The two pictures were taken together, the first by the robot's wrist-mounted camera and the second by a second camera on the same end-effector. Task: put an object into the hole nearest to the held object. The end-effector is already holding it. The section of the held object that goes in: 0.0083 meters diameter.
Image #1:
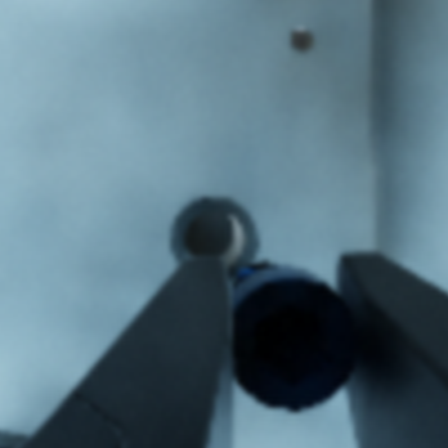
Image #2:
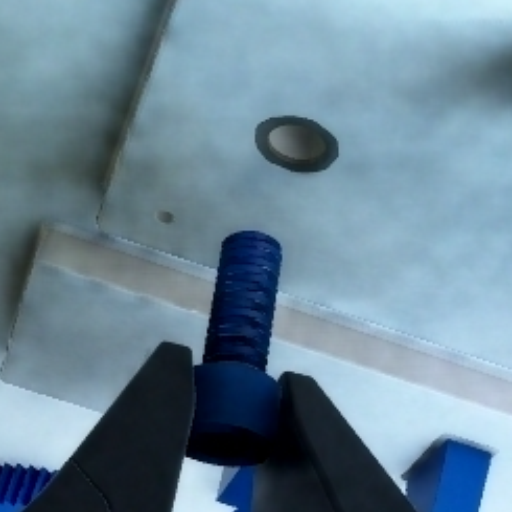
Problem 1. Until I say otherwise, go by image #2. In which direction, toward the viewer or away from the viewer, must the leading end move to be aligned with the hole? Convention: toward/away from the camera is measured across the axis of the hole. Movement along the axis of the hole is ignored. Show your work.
Leading end at (252, 247), hole at (296, 144)
Gap along the axis ≈ 22.6 mm
Pushed straight in, it lands at (283, 123)
Its miss has a component of 17.4 px toward the viewer
Scale that way ≈ 4.35 px/mm
Offset = 17.4 / 4.35 = 4.0 mm
Final answer: Away

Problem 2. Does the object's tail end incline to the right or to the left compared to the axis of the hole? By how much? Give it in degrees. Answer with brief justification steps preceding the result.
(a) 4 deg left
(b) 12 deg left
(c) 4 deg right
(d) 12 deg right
Leading end at (252, 247)
20 mm back along its center line: (231, 383)
If it were straight, that would be at (220, 378)
The difference has a component of 11.8 px to the right
At about 8.06 px/mm, that's 11.8 / 8.06 = 1.5 mm
Its tail end leans asin(1.5 / 20) = 4° that way, so its leading end points to the left
Final answer: c
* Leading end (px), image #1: (264, 294)
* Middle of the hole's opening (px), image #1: (214, 240)
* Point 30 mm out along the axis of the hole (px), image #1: (246, 278)
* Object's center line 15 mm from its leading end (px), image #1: (277, 318)
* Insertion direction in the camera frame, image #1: [-0.05, 0.00, 1.00]
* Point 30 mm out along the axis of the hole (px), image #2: (257, 314)
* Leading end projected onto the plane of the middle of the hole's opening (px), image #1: (237, 263)
